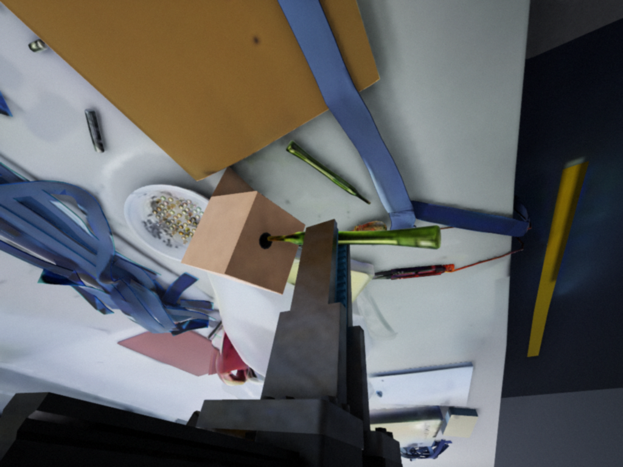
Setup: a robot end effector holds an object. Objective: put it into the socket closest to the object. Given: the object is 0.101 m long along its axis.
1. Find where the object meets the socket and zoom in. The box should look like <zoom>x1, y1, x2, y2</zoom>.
<zoom>220, 190, 320, 290</zoom>
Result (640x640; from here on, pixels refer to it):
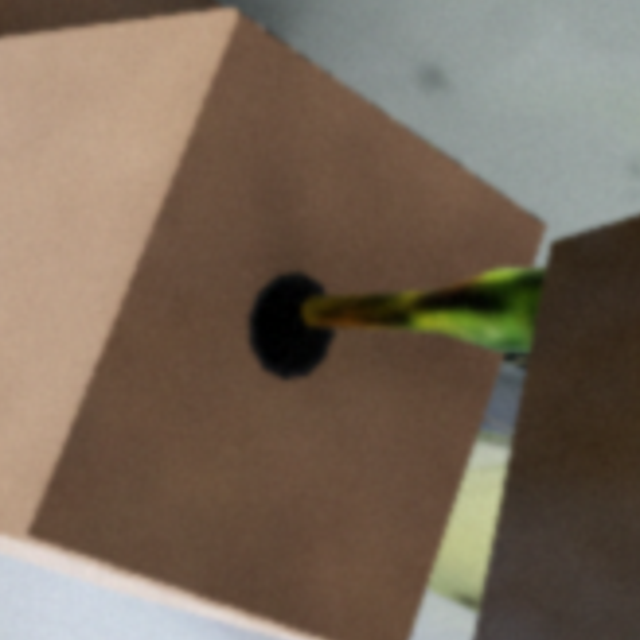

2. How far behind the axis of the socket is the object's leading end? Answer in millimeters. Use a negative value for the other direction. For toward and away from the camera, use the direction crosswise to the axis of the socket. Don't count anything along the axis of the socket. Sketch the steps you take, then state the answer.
Leading end at [313, 311], socket at [292, 325]
Gap along the axis ≈ 2.7 mm
Pushed straight in, it lands at [296, 310]
Its miss has a component of 2.5 px away from the viewer
Scale that way ≈ 7.7 px/mm
Offset = 2.5 / 7.7 = 0.3 mm
Answer: 0.3

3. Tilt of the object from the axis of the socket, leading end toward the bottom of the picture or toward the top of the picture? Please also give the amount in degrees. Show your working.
Leading end at [313, 311]
20 mm back along its center line: [463, 310]
If it were straight, that would be at [448, 321]
The difference has a component of 12.3 px toward the top of the picture
At about 10.5 px/mm, that's 12.3 / 10.5 = 1.2 mm
Its rear end leans asin(1.2 / 20) = 3° that way, so its leading end points toward the bottom of the picture
Answer: 3° down

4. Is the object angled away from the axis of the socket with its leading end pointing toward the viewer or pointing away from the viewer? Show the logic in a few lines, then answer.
If it were straight, the object would be seen about 39° from end-on
It's seen about 45° from end-on
Its rear end leans 45 - 39 = 6° away from the viewer, so its leading end points toward the viewer
Answer: toward
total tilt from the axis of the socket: 7°
